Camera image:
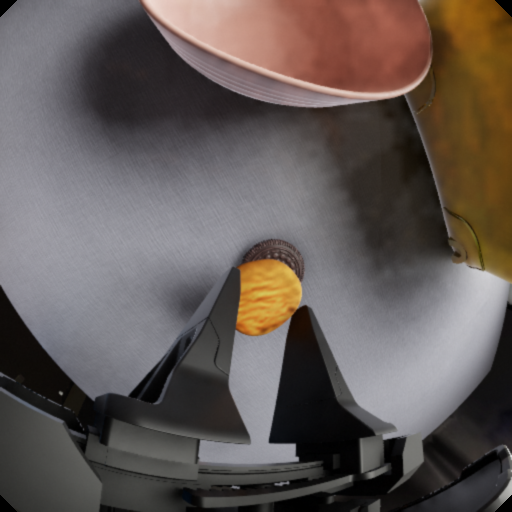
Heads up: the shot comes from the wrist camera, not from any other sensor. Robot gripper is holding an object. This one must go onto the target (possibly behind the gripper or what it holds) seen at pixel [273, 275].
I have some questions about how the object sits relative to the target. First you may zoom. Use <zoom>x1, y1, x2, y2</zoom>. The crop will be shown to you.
<zoom>170, 200, 330, 360</zoom>
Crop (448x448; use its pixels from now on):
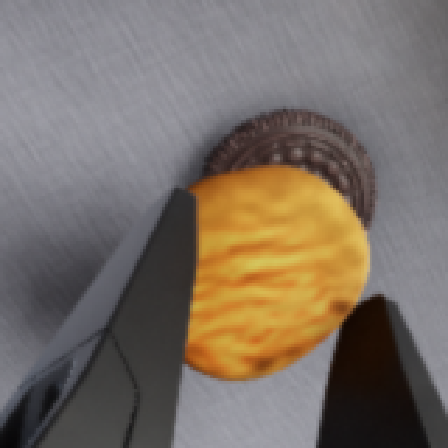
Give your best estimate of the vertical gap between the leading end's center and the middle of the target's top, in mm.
26 mm
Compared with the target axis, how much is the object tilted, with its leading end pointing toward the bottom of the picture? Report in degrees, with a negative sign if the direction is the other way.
-7
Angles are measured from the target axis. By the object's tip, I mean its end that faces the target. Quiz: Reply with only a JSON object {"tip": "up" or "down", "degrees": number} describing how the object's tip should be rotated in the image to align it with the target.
{"tip": "down", "degrees": 7}
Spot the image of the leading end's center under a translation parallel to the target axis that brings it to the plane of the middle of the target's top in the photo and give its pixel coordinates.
[222, 223]
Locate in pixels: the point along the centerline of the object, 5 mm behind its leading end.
[256, 285]
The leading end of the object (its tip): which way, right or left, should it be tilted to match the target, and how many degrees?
Right, 3°
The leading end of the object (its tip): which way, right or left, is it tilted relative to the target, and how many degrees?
Left, 3°
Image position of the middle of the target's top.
[290, 210]
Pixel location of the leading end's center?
[248, 271]
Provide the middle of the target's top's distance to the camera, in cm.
15.1 cm
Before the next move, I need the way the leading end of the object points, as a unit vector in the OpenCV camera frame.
[-0.26, -0.36, 0.90]
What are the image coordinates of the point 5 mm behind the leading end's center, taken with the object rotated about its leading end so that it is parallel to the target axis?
[255, 282]
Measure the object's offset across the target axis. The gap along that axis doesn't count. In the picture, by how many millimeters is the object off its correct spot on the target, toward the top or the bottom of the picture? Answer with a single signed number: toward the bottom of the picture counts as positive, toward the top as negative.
+2 mm
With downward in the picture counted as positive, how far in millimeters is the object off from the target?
+2 mm
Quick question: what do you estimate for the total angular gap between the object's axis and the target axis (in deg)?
8 deg
